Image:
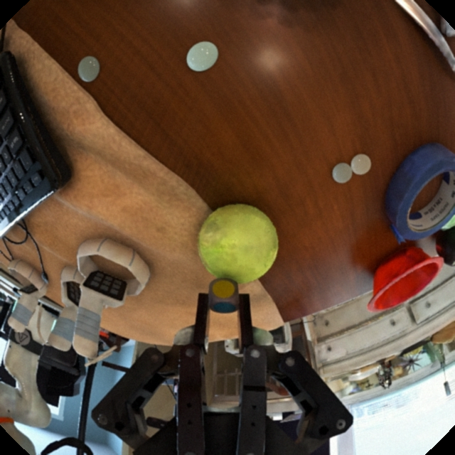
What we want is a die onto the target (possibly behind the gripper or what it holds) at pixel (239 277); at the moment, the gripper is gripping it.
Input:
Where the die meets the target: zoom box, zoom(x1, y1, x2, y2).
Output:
zoom(160, 230, 260, 330)
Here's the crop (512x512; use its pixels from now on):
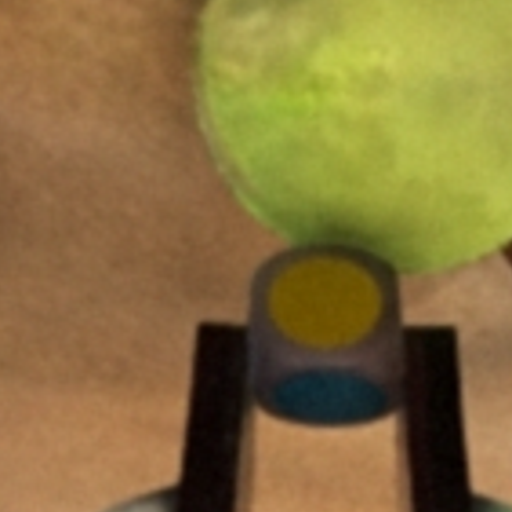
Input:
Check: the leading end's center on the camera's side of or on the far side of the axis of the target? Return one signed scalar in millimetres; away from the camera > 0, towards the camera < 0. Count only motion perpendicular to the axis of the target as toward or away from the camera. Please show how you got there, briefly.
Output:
Leading end at [326, 280], target at [404, 241]
Gap along the axis ≈ 3.0 mm
Pushed straight on, it lands at [326, 262]
Its miss has a component of 19.9 px away from the camera
Scale that way ≈ 3.77 px/mm
Offset = 19.9 / 3.77 = 5.3 mm
=> 5.3
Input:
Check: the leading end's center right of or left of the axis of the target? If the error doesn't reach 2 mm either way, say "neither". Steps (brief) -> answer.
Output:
Leading end at [326, 280], target at [404, 241]
Gap along the axis ≈ 3.0 mm
Pushed straight on, it lands at [326, 262]
Its miss has a component of 77.8 px left
Scale that way ≈ 7.07 px/mm
Offset = 77.8 / 7.07 = 11.0 mm
=> left
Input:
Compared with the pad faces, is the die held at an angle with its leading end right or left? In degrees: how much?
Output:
1° left
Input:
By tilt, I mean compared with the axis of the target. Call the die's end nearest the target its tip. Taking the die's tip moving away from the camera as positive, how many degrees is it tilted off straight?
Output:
3°
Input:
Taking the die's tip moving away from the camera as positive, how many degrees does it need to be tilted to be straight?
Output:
-3°
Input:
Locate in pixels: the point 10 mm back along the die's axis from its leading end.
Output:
[326, 340]
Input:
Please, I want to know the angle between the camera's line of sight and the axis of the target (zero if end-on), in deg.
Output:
57
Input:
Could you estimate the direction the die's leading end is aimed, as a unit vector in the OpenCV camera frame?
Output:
[-0.01, -0.64, 0.77]
